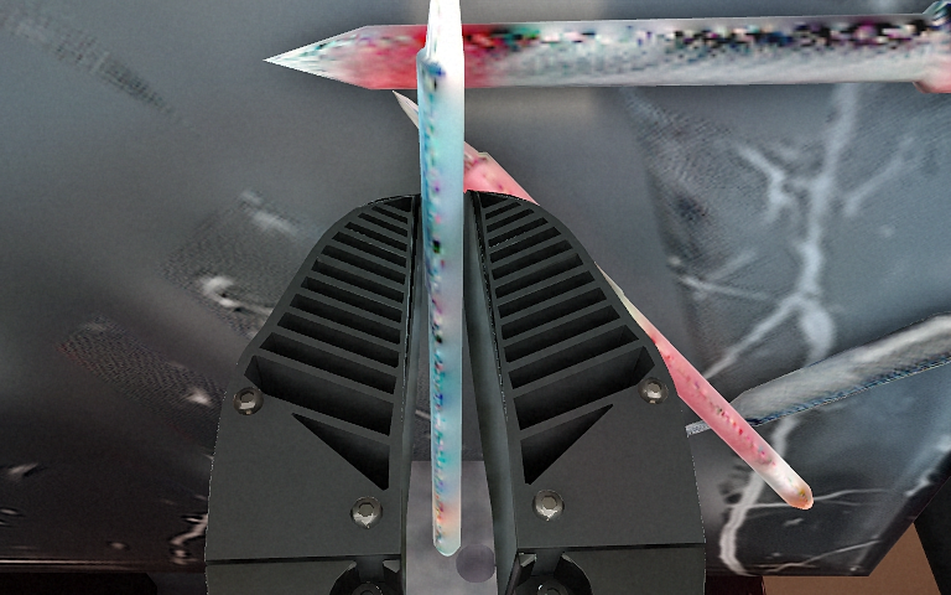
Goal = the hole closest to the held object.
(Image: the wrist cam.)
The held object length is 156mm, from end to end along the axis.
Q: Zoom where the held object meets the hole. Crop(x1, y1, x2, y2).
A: crop(380, 455, 520, 595)
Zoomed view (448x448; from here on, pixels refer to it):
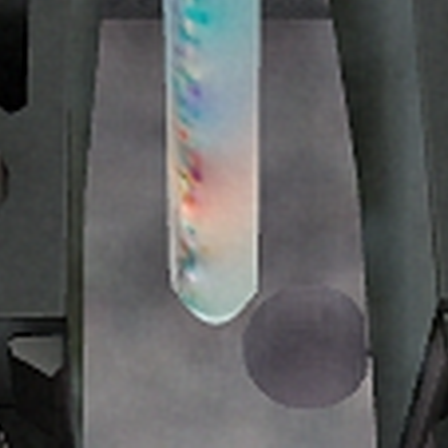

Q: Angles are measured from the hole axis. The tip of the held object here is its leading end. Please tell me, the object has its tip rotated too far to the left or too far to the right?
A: Too far to the left.

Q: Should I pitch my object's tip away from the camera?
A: Yes.

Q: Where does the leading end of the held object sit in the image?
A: (216, 300)

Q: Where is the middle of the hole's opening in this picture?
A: (308, 346)

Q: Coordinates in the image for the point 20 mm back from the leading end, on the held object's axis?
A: (215, 167)

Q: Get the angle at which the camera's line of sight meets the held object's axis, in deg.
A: 29

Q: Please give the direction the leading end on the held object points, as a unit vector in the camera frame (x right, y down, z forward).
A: [-0.02, 0.72, 0.69]

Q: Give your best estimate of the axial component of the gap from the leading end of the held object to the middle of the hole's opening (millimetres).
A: 9.8

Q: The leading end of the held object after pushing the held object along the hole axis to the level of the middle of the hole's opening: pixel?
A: (223, 351)
